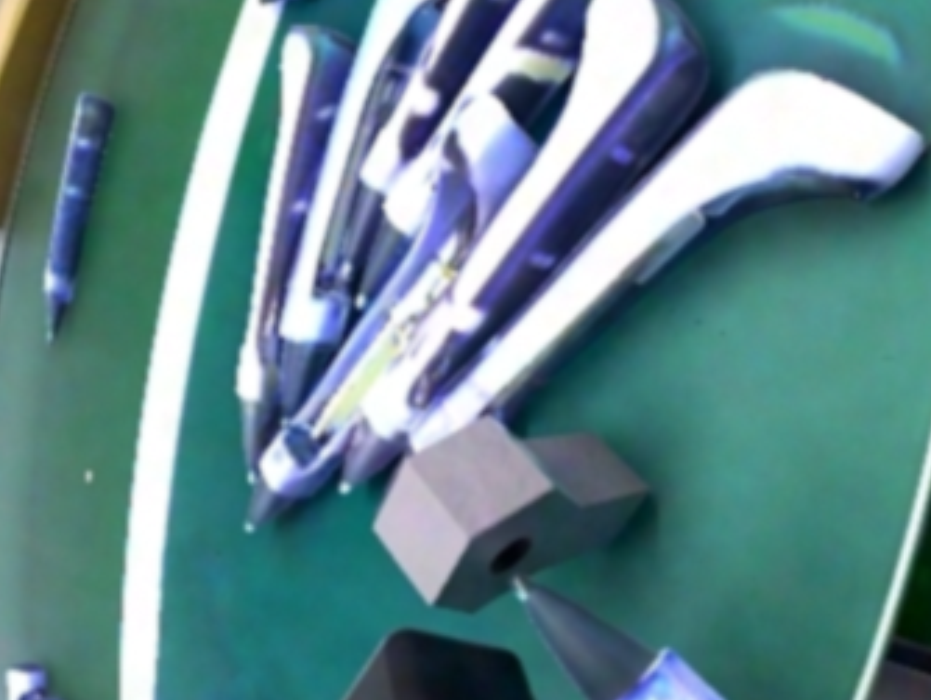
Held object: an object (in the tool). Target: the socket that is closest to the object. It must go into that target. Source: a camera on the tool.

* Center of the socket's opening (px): x=510, y=556
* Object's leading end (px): x=512, y=576
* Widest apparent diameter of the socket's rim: 54 px
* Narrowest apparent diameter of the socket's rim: 19 px
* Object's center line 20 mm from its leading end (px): x=584, y=641
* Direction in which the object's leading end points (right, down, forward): [-0.74, -0.61, 0.29]
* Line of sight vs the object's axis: 81°
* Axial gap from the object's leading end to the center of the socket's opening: 4 mm
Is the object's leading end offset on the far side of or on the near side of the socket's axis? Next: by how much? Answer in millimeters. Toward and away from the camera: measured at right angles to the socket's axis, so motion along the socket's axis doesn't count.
0 mm
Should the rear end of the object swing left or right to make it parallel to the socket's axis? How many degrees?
Left, 7°
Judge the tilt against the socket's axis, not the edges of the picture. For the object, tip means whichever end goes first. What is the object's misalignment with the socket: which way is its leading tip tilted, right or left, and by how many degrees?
Left, 7 degrees
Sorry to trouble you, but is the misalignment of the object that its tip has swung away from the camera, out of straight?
No
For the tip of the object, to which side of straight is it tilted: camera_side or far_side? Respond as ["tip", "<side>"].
["tip", "camera_side"]
